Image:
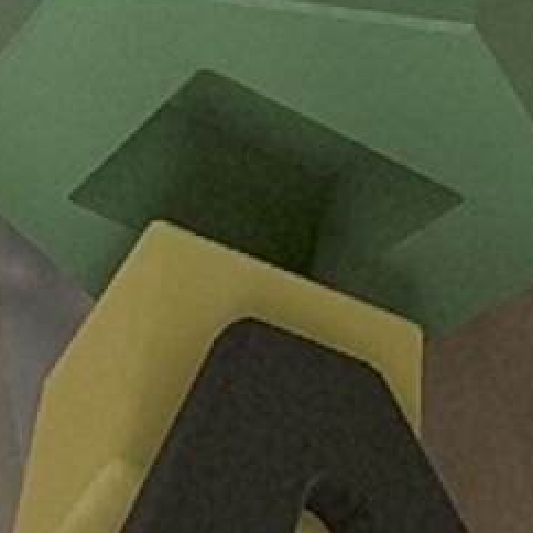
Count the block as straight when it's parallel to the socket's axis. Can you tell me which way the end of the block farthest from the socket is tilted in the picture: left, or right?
Right
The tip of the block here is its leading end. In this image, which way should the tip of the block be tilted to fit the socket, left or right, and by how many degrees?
Right, 3 degrees
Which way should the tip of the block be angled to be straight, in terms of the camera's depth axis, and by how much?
Toward the camera, 12°
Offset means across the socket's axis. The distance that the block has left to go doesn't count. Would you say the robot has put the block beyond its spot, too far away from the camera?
Yes
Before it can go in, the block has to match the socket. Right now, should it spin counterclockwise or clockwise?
clockwise
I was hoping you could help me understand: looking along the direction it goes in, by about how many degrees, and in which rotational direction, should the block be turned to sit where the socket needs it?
6° clockwise
